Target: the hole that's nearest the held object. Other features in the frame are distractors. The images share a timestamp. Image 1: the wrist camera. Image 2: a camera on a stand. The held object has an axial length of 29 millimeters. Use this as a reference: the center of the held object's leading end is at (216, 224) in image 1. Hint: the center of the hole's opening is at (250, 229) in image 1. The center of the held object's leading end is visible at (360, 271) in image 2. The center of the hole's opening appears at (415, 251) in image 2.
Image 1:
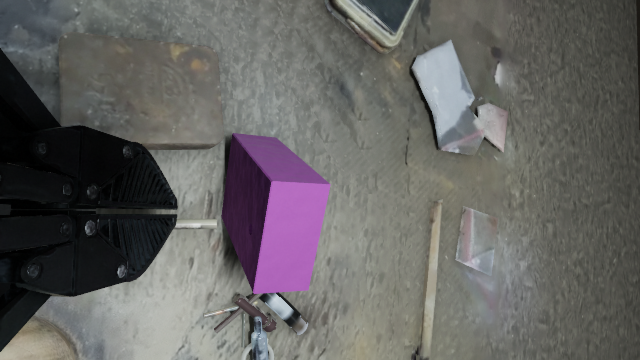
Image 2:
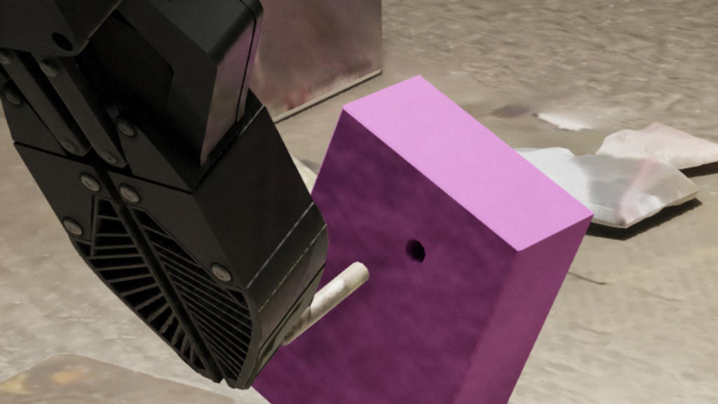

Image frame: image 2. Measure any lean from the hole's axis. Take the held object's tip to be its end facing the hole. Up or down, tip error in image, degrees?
Up 10.3°
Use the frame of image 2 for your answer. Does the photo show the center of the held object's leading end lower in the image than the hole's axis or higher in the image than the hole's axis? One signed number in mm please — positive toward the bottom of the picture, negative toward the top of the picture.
-1.3
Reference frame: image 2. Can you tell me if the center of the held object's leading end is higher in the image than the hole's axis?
Yes
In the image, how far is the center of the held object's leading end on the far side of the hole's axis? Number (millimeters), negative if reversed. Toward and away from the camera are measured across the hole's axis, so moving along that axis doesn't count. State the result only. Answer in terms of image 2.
2.0
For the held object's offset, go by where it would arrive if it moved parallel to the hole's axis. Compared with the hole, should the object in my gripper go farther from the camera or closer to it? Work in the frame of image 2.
It should go closer to the camera.
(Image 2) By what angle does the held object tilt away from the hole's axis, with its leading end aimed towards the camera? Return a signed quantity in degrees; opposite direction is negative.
5.2
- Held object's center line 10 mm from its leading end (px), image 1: (195, 224)
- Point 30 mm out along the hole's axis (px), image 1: (187, 228)
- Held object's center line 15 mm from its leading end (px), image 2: (319, 304)
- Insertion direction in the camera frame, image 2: [0.65, -0.29, 0.70]
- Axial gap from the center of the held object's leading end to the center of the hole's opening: 16.6 mm
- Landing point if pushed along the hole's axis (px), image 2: (407, 248)
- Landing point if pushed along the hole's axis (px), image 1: (250, 224)
